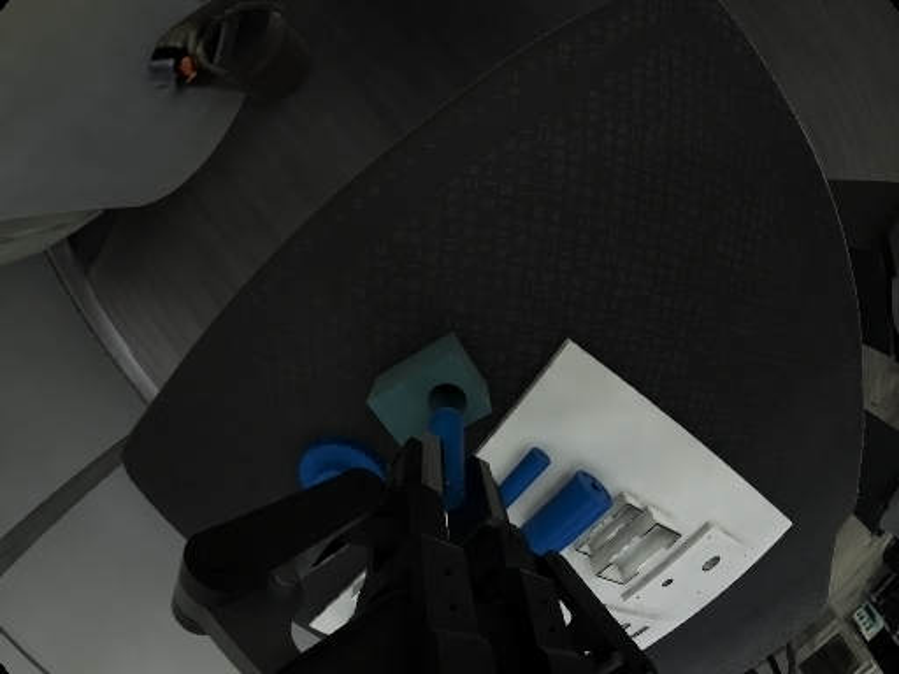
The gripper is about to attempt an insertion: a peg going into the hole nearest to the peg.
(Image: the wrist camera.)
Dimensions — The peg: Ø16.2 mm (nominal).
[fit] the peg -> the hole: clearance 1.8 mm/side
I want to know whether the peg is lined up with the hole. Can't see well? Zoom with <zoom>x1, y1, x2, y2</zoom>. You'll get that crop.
<zoom>360, 320, 540, 500</zoom>
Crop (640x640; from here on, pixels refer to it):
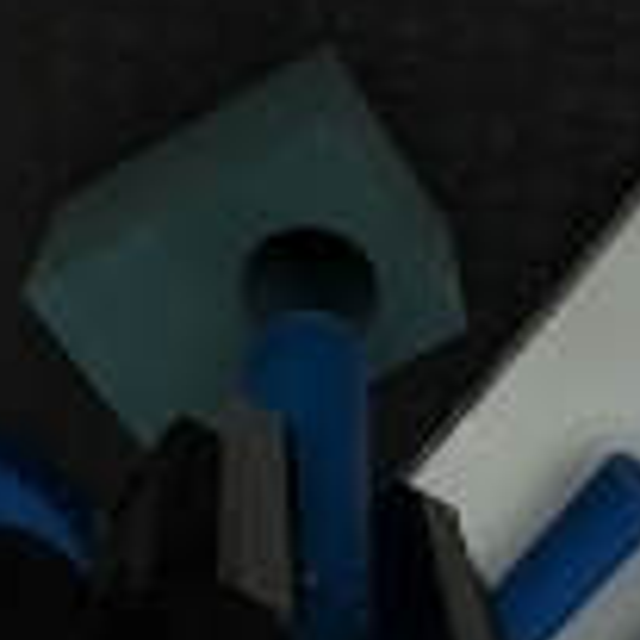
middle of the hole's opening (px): (308, 291)
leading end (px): (305, 357)
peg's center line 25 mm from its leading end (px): (299, 481)
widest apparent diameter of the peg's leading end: 121 px
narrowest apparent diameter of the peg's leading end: 97 px
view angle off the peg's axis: 36°
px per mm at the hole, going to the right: 7.2
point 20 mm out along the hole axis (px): (305, 362)
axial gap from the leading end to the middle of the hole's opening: 12 mm
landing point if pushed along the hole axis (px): (307, 316)

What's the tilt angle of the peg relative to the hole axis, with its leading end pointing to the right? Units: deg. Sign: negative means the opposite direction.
0

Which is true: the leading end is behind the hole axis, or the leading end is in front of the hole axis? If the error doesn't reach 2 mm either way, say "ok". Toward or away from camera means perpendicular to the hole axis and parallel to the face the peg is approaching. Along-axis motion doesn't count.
behind

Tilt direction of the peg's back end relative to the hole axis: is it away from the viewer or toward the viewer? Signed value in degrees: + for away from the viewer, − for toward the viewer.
+6
